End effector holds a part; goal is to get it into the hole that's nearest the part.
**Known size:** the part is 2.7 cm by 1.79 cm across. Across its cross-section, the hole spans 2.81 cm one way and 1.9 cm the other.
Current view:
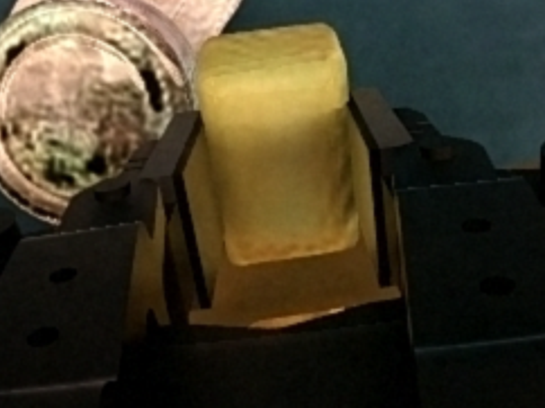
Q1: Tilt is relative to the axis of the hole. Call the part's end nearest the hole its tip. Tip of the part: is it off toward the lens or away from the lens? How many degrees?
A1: Away from the lens, 9.6°
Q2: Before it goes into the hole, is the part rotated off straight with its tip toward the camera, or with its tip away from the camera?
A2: It's rotated with its tip away from the camera.
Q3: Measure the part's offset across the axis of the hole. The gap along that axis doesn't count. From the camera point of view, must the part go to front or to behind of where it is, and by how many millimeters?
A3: To front, 11.8 mm
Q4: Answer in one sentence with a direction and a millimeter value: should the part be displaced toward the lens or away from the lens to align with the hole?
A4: It should be displaced 11.8 mm toward the lens.
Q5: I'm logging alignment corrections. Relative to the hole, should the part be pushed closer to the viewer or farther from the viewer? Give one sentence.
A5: It should be pushed closer to the viewer.
